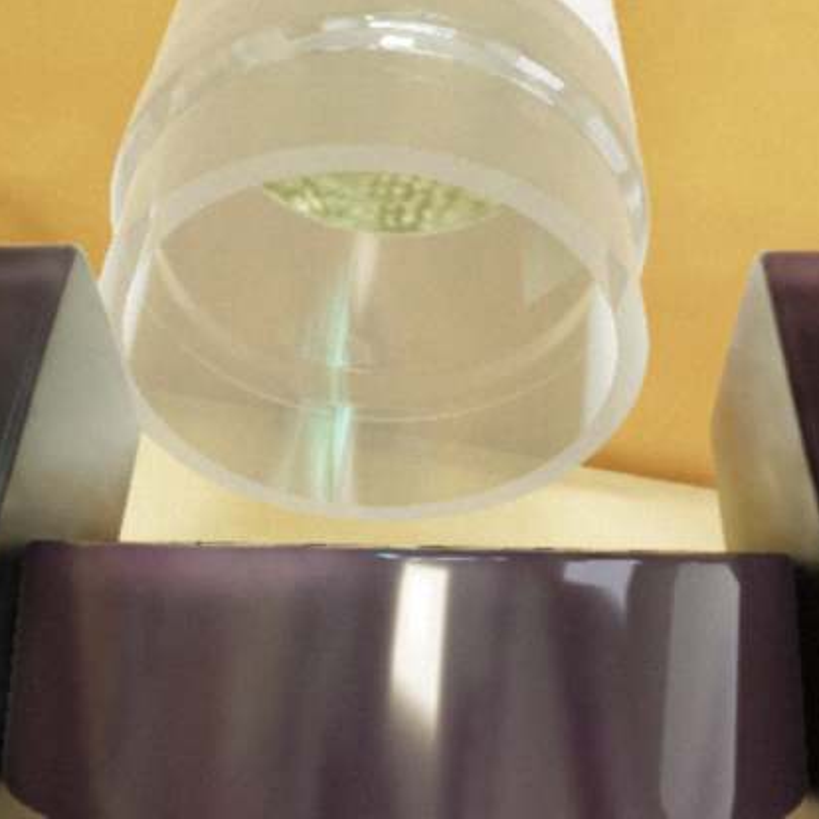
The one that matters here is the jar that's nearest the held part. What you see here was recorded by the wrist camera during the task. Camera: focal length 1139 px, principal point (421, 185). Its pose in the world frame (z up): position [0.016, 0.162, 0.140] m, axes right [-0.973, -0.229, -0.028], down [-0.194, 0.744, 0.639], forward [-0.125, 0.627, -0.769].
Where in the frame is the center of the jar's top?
(369, 361)
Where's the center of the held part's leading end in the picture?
(409, 546)
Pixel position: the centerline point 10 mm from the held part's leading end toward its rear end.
(406, 728)
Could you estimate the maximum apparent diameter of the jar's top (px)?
559
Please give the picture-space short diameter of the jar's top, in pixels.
377
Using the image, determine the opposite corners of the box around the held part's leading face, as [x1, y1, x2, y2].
[25, 540, 793, 553]
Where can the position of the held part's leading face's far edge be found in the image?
(396, 545)
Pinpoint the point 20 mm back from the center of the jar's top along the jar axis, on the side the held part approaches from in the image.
(347, 631)
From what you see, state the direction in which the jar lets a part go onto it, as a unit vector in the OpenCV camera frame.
[0.03, -0.64, 0.77]
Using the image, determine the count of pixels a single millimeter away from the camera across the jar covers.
9.6
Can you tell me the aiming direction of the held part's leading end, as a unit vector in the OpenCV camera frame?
[0.02, -0.95, 0.30]
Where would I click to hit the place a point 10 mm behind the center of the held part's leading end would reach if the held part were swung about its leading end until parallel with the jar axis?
(402, 711)
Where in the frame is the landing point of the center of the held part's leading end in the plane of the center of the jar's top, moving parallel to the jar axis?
(417, 366)
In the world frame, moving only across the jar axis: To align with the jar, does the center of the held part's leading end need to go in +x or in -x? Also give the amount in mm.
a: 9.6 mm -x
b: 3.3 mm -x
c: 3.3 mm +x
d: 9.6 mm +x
c
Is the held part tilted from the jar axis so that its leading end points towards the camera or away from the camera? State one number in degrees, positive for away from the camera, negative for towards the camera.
-33
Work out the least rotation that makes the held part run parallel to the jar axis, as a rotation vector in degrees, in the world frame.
[32, 8, 0]
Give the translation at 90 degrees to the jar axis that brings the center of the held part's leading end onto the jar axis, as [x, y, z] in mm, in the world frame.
[3.3, 0.4, 0.0]
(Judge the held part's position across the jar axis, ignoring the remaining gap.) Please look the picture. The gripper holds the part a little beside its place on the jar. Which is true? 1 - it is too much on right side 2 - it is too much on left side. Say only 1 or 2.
1
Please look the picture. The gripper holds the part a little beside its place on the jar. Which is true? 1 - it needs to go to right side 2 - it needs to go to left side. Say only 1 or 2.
2
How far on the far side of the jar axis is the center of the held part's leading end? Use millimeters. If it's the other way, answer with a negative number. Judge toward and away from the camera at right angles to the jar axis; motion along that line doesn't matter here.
0.2
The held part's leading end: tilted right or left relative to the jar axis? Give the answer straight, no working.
Left
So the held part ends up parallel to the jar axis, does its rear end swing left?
Yes
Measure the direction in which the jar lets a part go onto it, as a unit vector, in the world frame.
[0.00, 0.00, -1.00]
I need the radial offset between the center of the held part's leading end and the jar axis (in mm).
3.3
